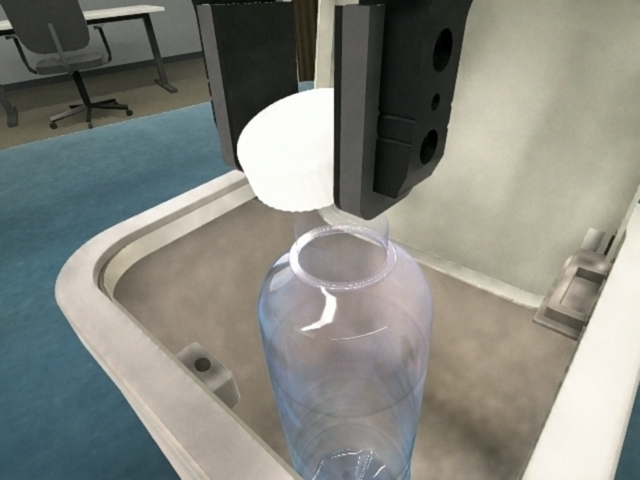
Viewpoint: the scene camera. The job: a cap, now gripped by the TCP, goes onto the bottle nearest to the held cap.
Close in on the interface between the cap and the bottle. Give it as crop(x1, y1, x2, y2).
crop(160, 60, 460, 360)
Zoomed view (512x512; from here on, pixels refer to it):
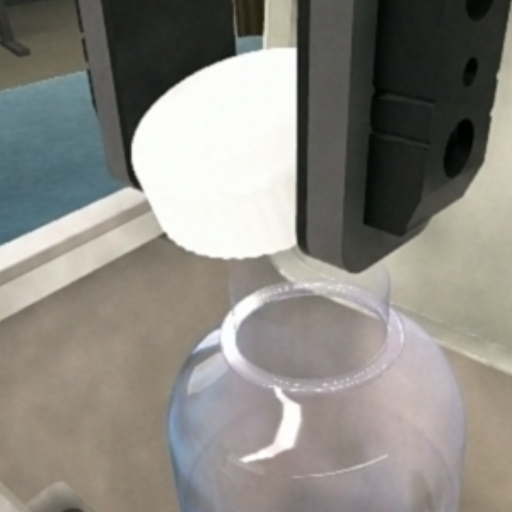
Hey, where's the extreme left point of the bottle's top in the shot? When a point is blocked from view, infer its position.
[218, 333]
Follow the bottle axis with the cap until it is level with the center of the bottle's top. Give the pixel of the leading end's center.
[276, 335]
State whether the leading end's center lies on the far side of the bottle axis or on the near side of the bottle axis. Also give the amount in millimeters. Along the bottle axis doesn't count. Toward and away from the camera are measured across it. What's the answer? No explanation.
1.5 mm to the near side
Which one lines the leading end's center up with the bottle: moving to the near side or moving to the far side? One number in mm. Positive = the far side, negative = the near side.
1.5
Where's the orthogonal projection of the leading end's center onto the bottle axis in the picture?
[304, 170]
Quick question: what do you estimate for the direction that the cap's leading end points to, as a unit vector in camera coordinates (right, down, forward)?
[0.26, 0.63, 0.73]
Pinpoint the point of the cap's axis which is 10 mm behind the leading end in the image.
[242, 117]
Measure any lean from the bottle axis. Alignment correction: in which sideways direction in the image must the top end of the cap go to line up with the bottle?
Right
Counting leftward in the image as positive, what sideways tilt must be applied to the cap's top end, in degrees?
-11°
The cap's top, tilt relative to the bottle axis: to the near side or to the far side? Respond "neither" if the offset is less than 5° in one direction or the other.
Near side
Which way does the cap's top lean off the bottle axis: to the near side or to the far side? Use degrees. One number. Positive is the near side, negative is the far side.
13
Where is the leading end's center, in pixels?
[263, 177]
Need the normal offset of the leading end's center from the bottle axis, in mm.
6.0
